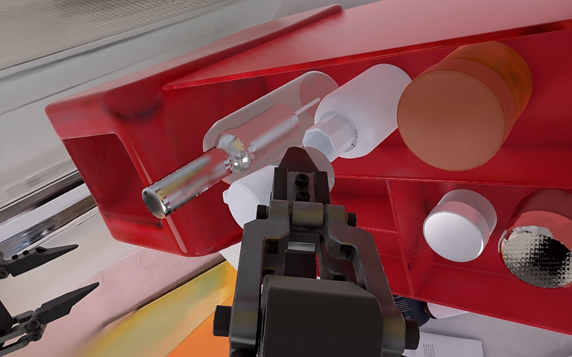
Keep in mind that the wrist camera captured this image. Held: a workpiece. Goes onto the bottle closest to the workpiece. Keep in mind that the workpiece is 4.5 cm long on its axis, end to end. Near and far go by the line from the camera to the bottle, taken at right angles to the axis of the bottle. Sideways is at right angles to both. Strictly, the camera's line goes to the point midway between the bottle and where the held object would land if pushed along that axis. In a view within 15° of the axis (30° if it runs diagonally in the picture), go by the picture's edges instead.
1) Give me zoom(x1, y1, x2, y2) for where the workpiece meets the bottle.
zoom(200, 120, 380, 300)
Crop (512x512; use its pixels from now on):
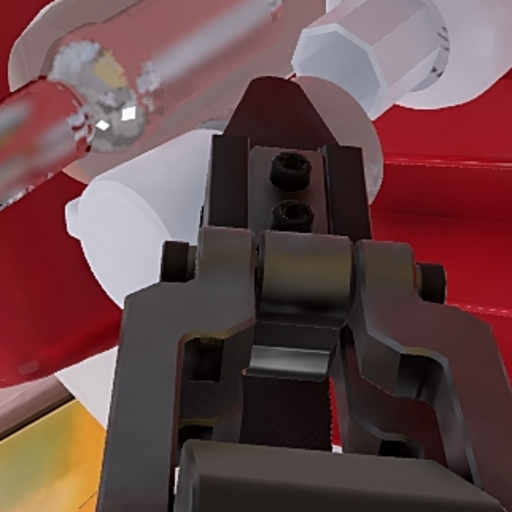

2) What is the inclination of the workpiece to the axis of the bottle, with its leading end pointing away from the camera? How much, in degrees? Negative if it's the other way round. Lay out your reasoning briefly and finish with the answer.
If it were straight, the workpiece would be seen about 46° from end-on
It's seen about 47° from end-on
Its rear end leans 47 - 46 = 1° away from the camera, so its leading end points towards the camera
So: -1

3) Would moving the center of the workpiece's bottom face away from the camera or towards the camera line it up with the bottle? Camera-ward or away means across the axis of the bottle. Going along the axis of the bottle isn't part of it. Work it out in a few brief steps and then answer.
Leading end at (326, 144), bottle at (338, 74)
Gap along the axis ≈ 15.6 mm
Pushed straight on, it lands at (376, 104)
Its miss has a component of 11.6 px towards the camera
Scale that way ≈ 4.19 px/mm
Offset = 11.6 / 4.19 = 2.8 mm
So: Away

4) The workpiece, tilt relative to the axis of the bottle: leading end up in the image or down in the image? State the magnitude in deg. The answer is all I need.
8° down

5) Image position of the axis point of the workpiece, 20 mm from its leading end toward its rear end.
(244, 189)

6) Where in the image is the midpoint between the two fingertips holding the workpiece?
(265, 141)

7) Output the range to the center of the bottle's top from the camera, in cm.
22.9 cm

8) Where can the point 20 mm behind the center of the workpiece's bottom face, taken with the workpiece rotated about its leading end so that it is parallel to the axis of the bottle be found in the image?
(255, 202)
